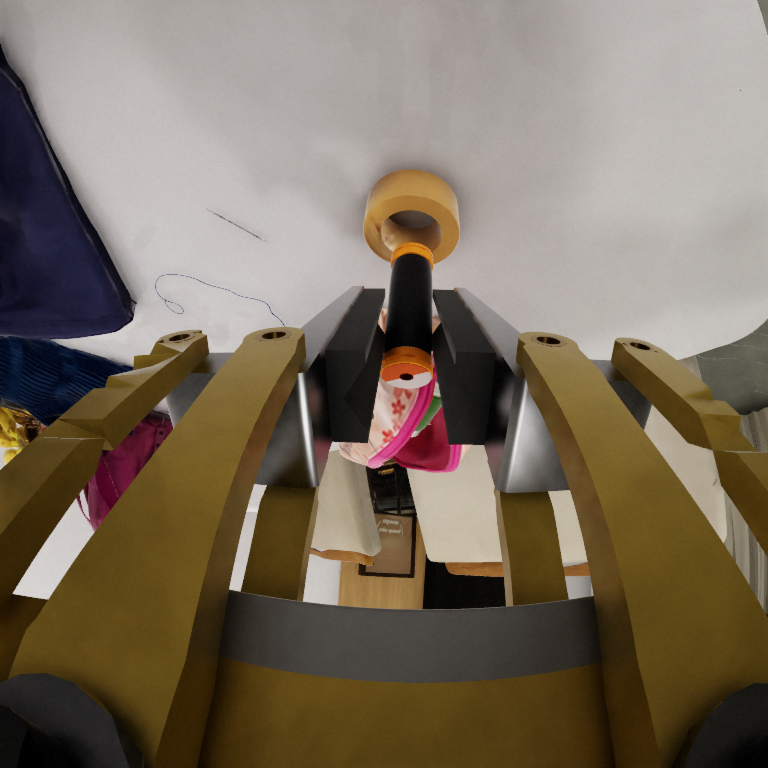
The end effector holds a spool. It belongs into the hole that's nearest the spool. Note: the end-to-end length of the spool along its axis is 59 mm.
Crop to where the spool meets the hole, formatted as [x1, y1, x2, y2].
[270, 170, 520, 420]
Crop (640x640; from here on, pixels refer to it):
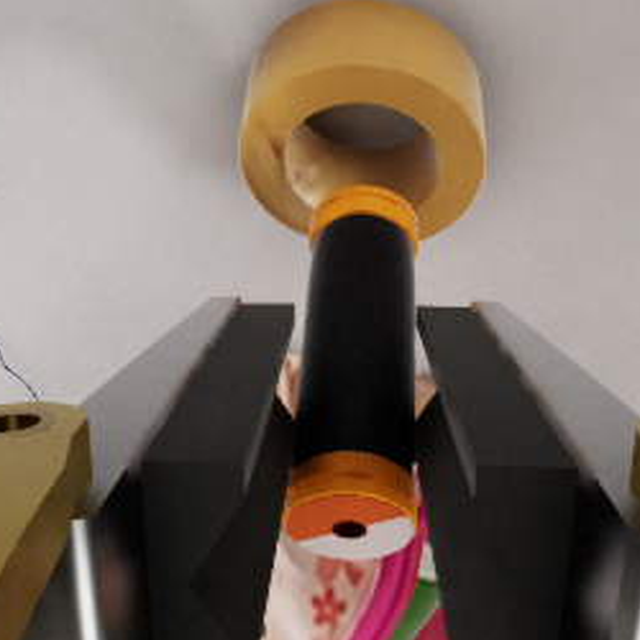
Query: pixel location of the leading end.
(364, 223)
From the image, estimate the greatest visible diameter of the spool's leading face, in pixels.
106
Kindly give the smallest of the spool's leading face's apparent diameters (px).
77
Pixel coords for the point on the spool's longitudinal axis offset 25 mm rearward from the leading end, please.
(359, 335)
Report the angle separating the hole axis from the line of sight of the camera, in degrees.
42
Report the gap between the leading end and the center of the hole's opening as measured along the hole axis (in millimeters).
14.1
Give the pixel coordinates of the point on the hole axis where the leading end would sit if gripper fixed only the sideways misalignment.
(360, 221)
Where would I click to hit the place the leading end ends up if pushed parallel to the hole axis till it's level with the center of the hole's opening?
(366, 167)
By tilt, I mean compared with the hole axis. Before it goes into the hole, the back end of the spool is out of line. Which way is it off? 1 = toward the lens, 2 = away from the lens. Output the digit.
1
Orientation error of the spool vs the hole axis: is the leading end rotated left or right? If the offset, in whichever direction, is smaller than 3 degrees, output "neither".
neither
